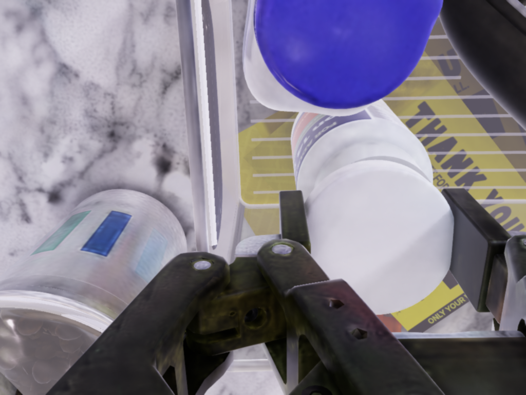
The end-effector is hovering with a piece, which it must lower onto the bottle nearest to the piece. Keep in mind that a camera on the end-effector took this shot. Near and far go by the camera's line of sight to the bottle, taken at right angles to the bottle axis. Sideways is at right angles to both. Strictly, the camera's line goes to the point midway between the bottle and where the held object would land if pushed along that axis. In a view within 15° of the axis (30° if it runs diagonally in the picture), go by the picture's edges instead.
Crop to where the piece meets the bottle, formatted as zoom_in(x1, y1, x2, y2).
zoom_in(230, 100, 480, 350)
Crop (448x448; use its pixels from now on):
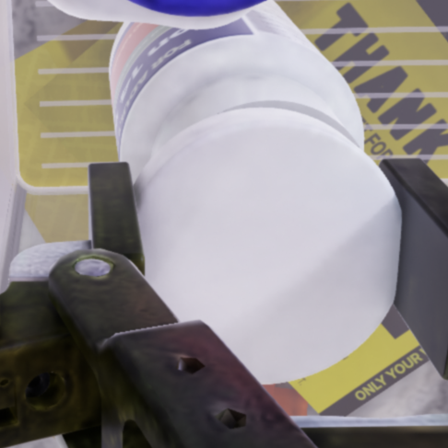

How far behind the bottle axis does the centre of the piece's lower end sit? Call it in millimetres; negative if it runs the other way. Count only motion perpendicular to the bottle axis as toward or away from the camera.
-2.6

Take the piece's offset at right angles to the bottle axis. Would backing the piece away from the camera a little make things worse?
No

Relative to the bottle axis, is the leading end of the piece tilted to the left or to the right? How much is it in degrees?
left, 3°

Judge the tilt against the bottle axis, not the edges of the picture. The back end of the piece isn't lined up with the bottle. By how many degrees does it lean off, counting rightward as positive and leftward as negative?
+3°

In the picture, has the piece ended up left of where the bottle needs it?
Yes

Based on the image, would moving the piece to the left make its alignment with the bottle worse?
Yes

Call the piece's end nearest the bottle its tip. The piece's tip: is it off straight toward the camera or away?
Away, by 7°.

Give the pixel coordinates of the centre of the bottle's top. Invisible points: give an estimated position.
(263, 201)

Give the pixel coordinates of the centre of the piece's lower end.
(253, 237)

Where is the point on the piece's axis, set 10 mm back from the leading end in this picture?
(264, 257)

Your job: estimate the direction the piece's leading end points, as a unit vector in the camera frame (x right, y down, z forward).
[0.02, -0.27, 0.96]

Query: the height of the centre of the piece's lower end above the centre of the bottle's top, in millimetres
16.1 mm

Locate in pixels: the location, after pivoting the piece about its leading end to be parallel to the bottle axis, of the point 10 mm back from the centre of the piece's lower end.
(263, 265)

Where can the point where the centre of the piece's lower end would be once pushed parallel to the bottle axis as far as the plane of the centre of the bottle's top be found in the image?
(238, 198)
